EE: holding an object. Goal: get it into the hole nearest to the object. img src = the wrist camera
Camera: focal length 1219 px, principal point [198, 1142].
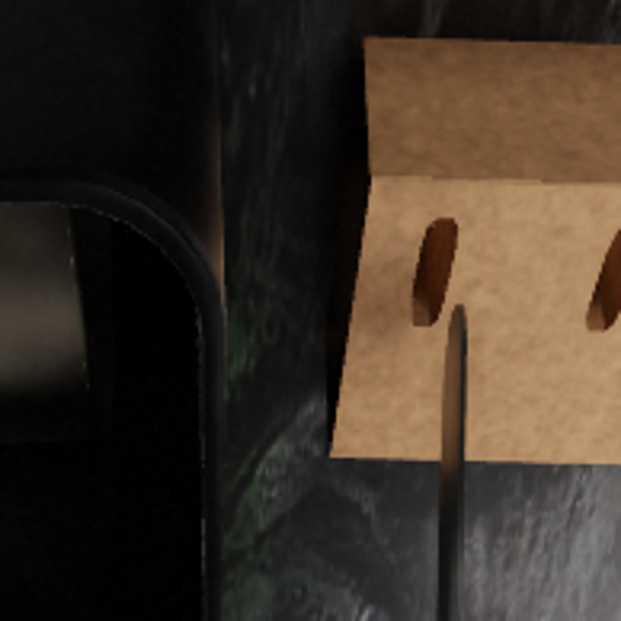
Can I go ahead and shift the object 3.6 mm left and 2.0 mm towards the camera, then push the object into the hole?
No. Tilt the object's rear end 3° right and 9° away from the camera, pivoting on its leading end. Then make that move, and push it straight in.
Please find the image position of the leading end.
[454, 321]
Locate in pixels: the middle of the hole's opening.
[432, 274]
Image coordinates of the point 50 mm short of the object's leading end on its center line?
[452, 490]
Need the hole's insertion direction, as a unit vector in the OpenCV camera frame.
[0.01, -0.95, 0.30]
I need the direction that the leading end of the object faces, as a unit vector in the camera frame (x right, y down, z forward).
[0.10, -0.90, 0.43]
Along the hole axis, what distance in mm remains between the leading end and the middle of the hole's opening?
11.0 mm
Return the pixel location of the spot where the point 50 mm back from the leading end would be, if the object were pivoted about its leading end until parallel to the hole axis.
[470, 523]
